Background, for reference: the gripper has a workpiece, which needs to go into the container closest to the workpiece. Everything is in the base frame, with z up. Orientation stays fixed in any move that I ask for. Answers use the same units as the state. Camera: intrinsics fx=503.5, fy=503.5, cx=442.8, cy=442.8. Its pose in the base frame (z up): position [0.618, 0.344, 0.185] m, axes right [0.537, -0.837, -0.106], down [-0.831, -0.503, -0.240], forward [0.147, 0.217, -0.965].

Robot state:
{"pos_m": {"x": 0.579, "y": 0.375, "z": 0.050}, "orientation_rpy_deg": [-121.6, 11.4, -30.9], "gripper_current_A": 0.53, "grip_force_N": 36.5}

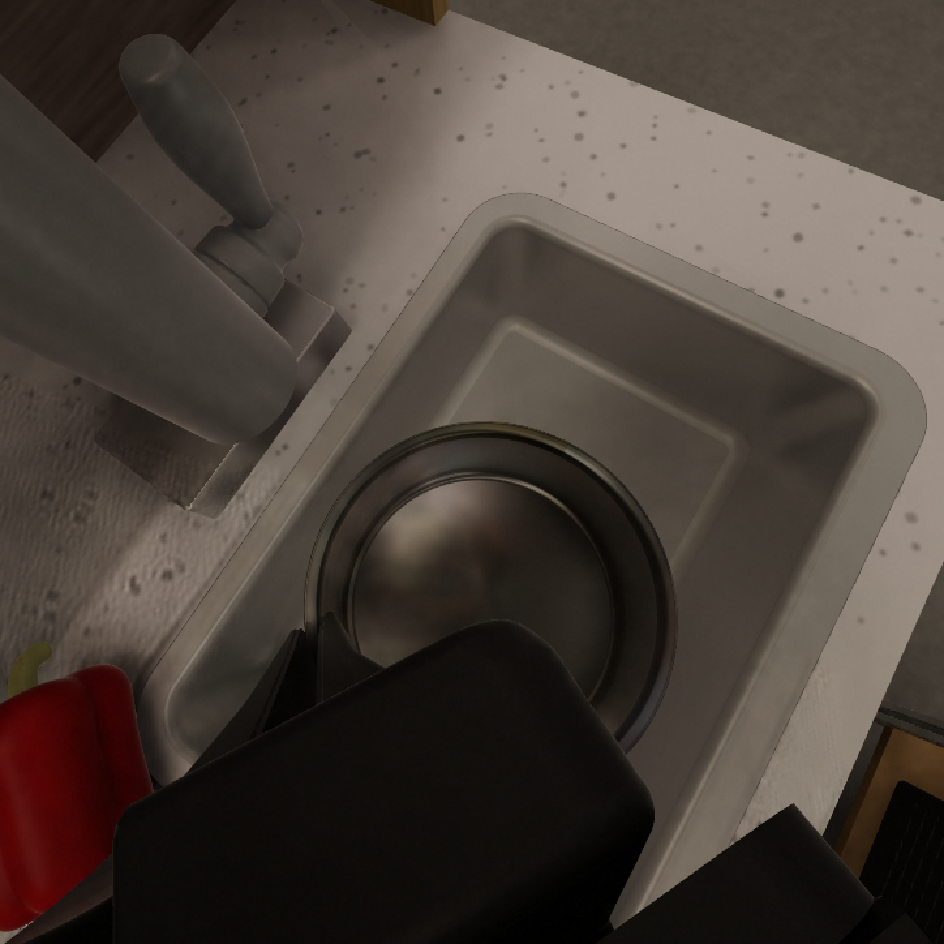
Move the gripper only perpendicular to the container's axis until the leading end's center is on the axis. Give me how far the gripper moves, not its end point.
{"x": 0.019, "y": -0.005, "z": 0.000}

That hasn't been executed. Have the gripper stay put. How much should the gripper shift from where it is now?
{"x": 0.000, "y": 0.000, "z": 0.000}
